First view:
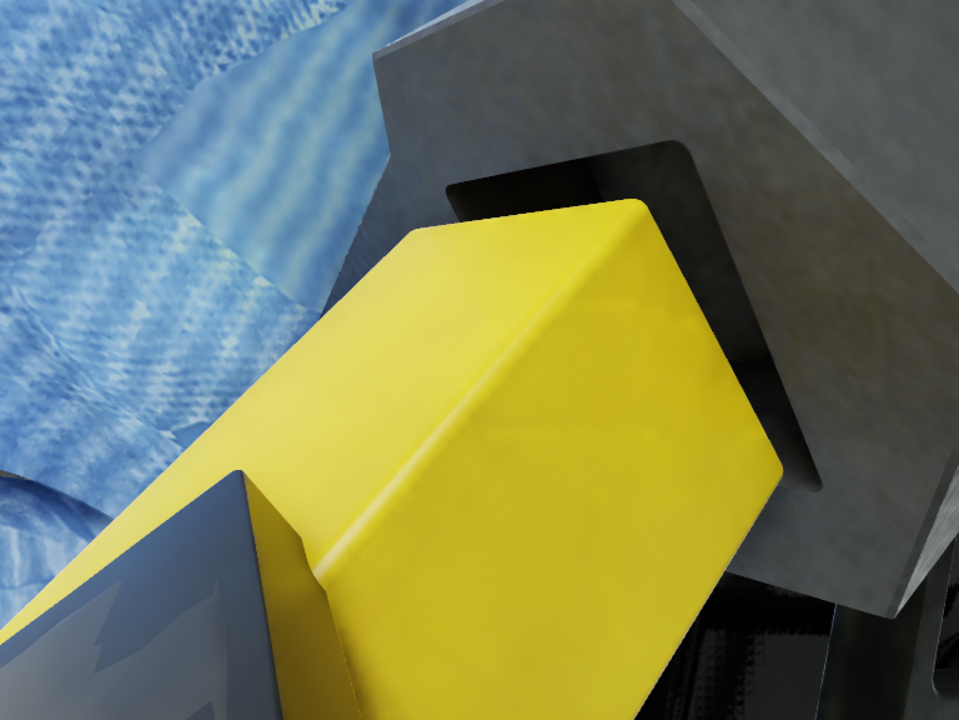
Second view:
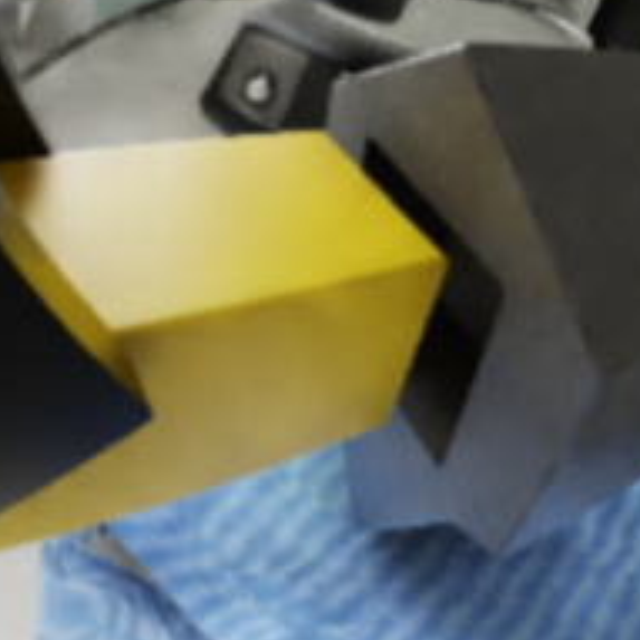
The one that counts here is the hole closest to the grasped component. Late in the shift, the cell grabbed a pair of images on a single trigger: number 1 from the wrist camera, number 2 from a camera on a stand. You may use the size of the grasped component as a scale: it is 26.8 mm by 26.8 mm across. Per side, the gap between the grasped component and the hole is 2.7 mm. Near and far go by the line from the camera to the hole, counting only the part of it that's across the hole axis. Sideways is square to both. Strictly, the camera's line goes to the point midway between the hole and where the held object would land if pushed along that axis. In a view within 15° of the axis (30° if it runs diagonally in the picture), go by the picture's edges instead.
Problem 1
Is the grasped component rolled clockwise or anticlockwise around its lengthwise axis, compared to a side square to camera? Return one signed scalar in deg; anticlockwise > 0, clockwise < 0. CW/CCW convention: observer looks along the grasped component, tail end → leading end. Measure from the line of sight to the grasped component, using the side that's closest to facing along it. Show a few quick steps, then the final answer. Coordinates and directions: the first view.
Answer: Across its leading end, its midline runs from (513, 209) to (659, 454)
Square to the camera, that would run from (467, 241) to (719, 443)
So it's rolled about 34° clockwise
So: -34
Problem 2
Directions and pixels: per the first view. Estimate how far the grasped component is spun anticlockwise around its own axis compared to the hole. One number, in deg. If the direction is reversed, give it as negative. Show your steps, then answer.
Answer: Across its leading end, its midline runs from (513, 209) to (659, 454)
Matched to the hole, that would run from (508, 210) to (664, 454)
So it's rolled about 2° clockwise
So: -2
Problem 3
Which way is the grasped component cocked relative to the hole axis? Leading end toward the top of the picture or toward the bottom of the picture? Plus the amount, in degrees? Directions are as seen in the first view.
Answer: Up, 9°
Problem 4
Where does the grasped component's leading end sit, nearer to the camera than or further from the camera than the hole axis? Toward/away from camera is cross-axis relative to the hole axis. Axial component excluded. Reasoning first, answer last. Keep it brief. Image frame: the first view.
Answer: The first view: leading end at (591, 341), hole at (616, 326)
The second view: leading end at (355, 277), hole at (401, 304)
Let g be the gap along the axis, d the offset away from the first view's camera, and s the offset downward in the first view
s ≈ -0.5 mm
In the first view it looks 2.3 mm out along the axis: 0.83 g + 0.56 d = 2.3
In the second view it looks -4.4 mm across the axis (down is positive): 0.94 d + 0.35 s = -4.4
Solving: g = 5.8 mm, d = -4.5 mm
So: Nearer
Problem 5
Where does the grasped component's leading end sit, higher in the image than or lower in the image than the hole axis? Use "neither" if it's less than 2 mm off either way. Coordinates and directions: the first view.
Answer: neither
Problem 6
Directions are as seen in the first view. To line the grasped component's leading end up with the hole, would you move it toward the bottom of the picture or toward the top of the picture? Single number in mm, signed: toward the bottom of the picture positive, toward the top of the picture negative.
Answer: 0.5
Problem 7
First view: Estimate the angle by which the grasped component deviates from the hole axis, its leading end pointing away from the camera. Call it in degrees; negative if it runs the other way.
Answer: 0
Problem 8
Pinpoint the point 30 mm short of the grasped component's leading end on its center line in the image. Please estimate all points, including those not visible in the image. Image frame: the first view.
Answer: (359, 627)
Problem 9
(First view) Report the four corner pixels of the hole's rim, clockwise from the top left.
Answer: (441, 186), (684, 137), (827, 494), (573, 448)
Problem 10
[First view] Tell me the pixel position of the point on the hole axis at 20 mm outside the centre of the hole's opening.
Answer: (459, 460)
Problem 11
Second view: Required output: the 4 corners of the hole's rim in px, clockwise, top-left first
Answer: (367, 132), (506, 288), (440, 471), (340, 312)
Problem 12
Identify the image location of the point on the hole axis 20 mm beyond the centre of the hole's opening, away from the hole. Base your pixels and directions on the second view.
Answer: (250, 336)
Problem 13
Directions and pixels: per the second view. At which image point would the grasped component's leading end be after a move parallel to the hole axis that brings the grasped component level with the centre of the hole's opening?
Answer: (398, 269)
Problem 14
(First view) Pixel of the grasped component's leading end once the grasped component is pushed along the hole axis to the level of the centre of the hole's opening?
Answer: (636, 303)
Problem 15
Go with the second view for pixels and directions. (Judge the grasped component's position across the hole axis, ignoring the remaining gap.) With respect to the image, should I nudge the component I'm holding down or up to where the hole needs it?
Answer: down
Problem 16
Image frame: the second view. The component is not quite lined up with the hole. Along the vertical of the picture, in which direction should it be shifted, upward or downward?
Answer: Downward
